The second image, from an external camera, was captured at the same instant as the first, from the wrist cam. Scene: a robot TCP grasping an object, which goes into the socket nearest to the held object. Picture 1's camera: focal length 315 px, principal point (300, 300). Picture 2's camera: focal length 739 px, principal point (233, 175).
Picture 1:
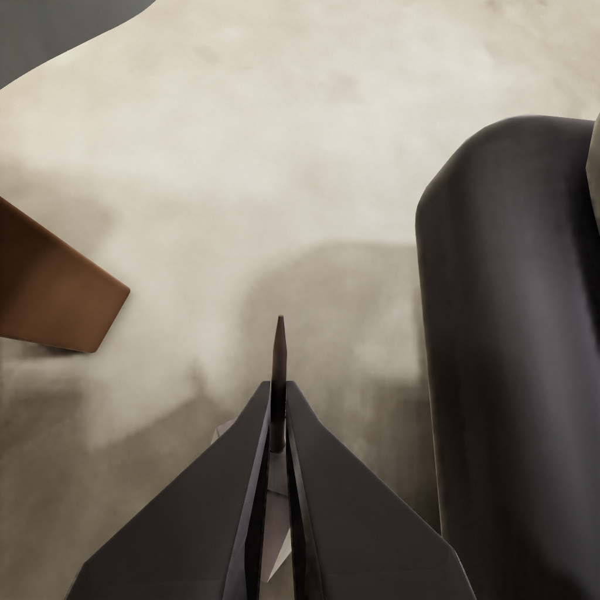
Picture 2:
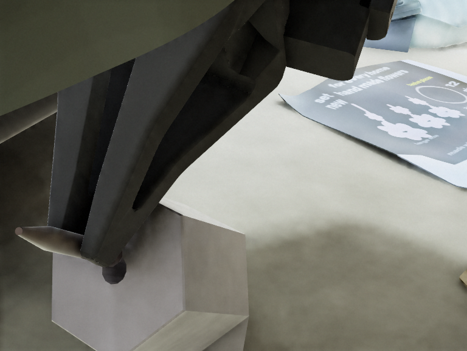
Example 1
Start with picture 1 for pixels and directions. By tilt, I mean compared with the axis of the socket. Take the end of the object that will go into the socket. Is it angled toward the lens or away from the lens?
Away from the lens

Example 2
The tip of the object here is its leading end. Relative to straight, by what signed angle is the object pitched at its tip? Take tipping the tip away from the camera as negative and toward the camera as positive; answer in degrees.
-7°

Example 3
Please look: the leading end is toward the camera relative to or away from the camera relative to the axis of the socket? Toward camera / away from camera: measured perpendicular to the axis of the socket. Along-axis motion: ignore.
Toward

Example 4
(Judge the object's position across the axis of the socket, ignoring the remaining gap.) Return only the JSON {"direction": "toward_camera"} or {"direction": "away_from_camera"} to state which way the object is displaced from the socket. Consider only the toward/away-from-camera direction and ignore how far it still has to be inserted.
{"direction": "toward_camera"}

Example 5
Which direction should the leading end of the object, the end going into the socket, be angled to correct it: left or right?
left

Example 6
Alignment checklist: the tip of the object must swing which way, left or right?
left

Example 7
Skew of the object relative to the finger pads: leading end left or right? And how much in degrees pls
Left, 1 deg
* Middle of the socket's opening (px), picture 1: (274, 446)
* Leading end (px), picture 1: (276, 446)
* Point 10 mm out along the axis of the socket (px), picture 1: (282, 425)
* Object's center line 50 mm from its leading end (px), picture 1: (280, 327)
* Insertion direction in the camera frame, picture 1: [-0.31, 0.92, 0.24]
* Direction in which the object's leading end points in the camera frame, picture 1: [-0.05, 0.94, 0.33]
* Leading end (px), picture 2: (111, 254)
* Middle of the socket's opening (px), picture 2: (114, 269)
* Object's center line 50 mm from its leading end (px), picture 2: (28, 232)
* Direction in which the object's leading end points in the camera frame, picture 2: [0.18, 0.19, 0.97]
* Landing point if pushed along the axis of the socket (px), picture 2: (119, 255)
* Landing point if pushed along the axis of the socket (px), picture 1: (274, 453)

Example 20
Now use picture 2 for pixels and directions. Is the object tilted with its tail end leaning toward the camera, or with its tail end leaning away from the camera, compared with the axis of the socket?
Toward
